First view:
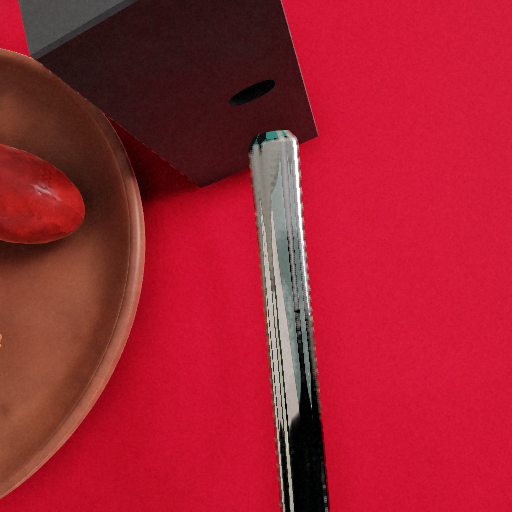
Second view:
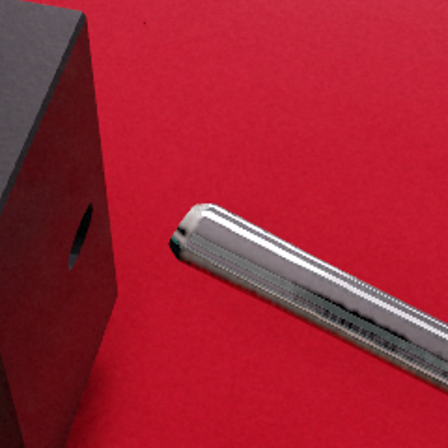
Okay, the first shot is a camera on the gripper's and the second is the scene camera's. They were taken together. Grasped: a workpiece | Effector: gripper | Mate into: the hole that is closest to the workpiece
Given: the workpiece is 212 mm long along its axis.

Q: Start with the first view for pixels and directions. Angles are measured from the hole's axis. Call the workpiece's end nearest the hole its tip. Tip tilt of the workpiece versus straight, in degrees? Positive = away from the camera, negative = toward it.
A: -6°

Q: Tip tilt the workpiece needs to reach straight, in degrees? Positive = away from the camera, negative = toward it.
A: +6°

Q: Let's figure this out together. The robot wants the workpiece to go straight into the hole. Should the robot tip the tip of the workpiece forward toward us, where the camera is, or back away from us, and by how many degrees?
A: Back away from us, 6 degrees.

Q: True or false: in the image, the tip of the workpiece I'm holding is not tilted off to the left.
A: True

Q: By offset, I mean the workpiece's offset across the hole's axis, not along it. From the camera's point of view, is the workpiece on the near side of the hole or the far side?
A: The near side.
